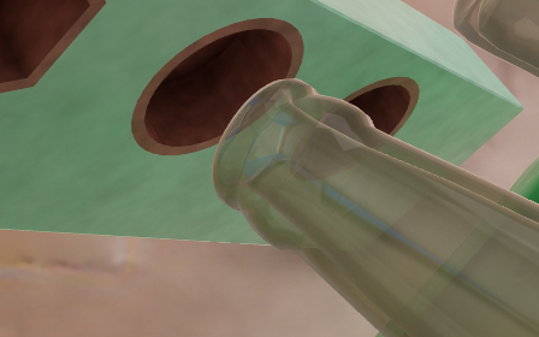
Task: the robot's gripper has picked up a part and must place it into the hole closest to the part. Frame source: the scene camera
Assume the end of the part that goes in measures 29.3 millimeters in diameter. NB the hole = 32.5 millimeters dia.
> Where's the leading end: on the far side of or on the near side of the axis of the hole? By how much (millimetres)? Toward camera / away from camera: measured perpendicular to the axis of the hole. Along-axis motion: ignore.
far side, 0.6 mm
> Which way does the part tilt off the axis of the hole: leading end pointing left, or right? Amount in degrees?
left, 20 degrees
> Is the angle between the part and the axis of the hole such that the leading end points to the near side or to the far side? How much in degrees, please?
far side, 2 degrees
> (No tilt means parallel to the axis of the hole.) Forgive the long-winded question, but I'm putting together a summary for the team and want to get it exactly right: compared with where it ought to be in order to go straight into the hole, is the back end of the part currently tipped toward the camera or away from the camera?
Toward
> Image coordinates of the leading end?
(256,136)
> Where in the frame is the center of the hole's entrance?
(220,90)
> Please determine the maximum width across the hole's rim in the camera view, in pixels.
167 px
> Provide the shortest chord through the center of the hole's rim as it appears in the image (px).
85 px
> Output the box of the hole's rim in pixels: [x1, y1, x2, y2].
[144, 29, 291, 146]
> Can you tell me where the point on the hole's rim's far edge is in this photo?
(242,123)
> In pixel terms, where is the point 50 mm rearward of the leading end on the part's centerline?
(485,292)
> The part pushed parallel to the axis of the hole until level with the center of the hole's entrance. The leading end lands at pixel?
(224,89)
